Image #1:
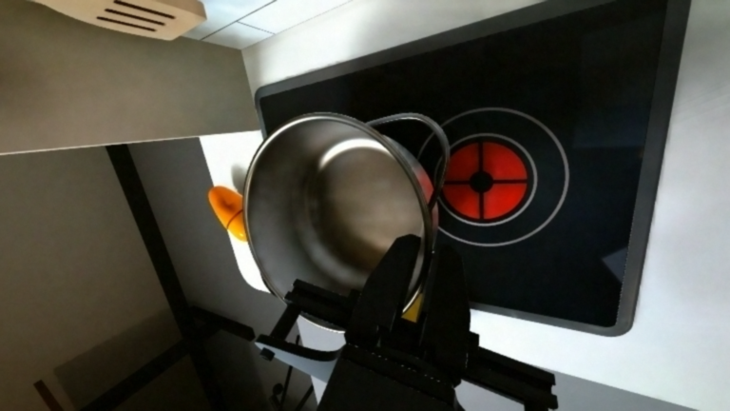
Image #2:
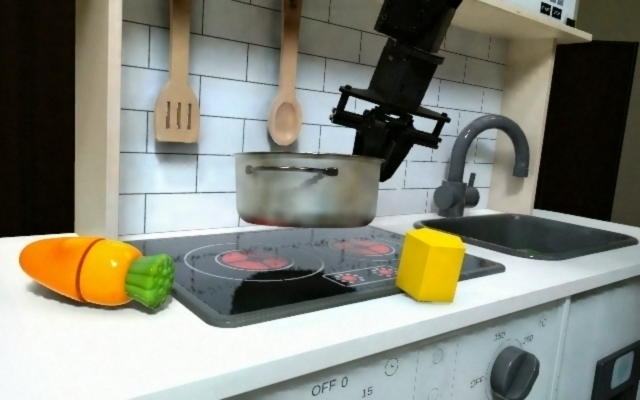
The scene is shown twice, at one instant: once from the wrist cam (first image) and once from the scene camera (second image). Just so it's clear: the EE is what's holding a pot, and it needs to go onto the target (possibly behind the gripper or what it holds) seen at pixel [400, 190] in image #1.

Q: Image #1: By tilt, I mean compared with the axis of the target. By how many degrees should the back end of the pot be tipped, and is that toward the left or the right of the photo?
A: 2°, toward the left.

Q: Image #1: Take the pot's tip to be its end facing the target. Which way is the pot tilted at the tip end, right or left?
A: Left

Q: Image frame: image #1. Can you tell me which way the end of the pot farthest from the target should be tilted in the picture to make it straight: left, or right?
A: Left

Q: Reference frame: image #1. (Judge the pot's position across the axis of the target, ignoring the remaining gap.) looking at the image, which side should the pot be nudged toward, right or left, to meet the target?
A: right

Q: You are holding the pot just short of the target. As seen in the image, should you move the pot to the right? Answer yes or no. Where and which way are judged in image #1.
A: Yes

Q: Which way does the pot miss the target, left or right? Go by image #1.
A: left

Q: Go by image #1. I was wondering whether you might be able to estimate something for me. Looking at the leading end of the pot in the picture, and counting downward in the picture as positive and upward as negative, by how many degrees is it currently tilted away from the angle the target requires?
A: +8°

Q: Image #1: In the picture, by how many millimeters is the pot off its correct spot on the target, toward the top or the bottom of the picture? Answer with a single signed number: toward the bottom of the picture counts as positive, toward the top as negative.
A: +10.4 mm

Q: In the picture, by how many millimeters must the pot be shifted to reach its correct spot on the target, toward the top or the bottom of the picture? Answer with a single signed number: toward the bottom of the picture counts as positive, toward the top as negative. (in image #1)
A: -10.4 mm
